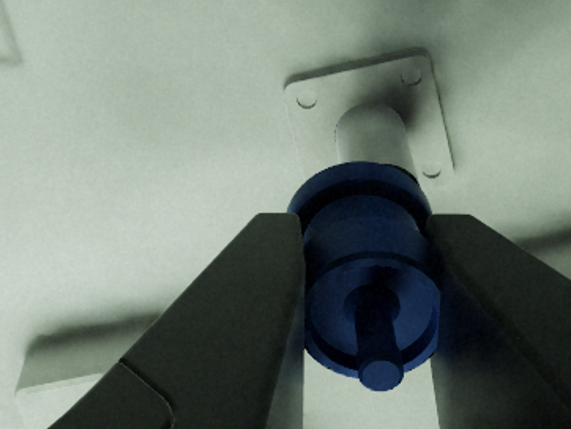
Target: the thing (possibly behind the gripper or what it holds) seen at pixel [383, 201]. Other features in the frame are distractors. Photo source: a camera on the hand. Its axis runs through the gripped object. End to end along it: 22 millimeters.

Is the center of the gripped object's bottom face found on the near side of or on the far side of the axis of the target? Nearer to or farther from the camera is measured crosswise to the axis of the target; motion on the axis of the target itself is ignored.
near side
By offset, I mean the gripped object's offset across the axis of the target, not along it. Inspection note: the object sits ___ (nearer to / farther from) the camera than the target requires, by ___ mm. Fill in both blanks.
Nearer to, 1.8 mm
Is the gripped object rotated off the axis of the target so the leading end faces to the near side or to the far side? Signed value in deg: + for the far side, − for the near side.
-1.5
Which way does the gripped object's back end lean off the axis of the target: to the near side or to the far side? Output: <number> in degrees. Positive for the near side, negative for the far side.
-1.5
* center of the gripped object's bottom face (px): (358, 223)
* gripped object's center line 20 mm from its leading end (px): (376, 355)
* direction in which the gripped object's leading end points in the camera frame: [0.02, -0.35, 0.94]
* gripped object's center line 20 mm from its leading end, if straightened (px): (376, 350)
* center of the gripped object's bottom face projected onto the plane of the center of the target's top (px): (353, 190)
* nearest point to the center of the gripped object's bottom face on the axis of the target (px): (389, 234)
